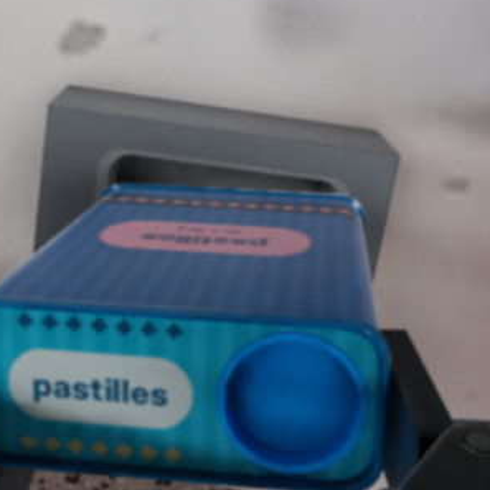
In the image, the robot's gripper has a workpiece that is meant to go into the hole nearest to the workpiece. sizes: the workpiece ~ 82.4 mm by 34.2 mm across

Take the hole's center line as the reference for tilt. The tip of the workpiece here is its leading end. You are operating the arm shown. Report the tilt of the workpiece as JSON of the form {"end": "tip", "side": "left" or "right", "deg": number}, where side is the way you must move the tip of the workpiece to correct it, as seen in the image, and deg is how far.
{"end": "tip", "side": "left", "deg": 9.3}
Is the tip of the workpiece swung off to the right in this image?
Yes.
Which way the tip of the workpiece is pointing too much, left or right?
It points too much to the right.
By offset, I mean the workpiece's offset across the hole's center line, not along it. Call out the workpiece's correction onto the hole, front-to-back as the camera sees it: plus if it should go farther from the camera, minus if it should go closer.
+6 mm
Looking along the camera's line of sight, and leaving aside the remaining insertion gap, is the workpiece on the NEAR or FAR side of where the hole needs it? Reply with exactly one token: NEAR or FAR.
NEAR
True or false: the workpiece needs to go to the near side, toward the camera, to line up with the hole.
False
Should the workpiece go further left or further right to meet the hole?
left
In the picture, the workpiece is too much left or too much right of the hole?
Too much right
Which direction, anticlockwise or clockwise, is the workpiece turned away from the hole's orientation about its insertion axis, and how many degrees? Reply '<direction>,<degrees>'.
anticlockwise,7.8
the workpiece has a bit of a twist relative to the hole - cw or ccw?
ccw
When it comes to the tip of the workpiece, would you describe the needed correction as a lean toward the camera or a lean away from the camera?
Toward
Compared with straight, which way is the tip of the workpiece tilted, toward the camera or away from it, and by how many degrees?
Away from the camera, 5.2°
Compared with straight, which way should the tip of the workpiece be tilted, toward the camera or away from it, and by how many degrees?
Toward the camera, 5.2°
